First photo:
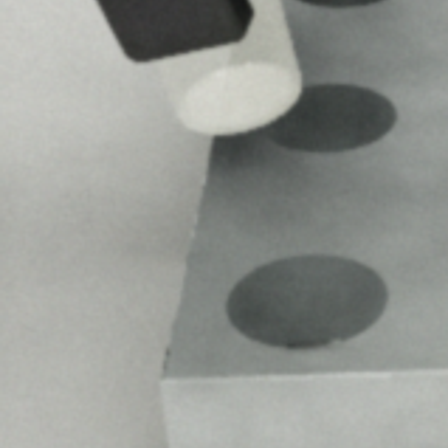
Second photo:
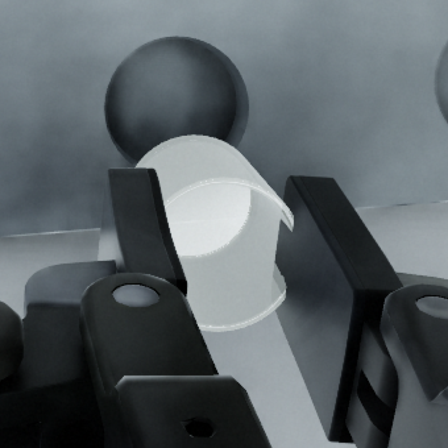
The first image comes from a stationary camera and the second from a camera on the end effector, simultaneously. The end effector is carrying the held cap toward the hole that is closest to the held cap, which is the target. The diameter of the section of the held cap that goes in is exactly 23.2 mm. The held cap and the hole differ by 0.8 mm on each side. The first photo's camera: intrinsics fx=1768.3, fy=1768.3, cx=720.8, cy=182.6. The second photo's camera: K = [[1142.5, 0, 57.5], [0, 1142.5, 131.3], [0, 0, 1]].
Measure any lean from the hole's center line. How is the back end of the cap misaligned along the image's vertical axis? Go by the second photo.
Tilted down
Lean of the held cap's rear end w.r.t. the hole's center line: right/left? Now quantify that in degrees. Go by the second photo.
4° right
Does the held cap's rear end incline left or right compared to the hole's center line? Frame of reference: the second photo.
right
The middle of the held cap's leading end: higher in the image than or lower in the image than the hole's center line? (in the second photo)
lower
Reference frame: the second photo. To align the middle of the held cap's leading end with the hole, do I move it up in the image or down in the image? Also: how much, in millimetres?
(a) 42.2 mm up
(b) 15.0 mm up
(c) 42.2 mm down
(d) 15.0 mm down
b
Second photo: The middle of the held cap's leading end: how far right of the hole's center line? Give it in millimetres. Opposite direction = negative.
2.2
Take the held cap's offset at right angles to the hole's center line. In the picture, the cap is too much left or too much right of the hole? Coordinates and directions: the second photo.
Too much right
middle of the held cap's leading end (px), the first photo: [240, 100]
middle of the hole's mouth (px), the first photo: [328, 117]
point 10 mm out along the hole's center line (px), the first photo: [324, 69]
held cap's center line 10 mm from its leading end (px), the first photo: [225, 53]
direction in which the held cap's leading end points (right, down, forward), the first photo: [0.11, 0.79, 0.60]
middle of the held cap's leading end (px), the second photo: [191, 198]
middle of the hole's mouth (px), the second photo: [176, 108]
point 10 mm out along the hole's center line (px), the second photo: [180, 111]
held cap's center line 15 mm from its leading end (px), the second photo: [205, 226]
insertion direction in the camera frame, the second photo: [0.03, -0.07, 1.00]
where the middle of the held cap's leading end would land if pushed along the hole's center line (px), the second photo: [188, 195]
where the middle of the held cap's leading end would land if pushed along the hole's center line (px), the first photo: [242, 121]
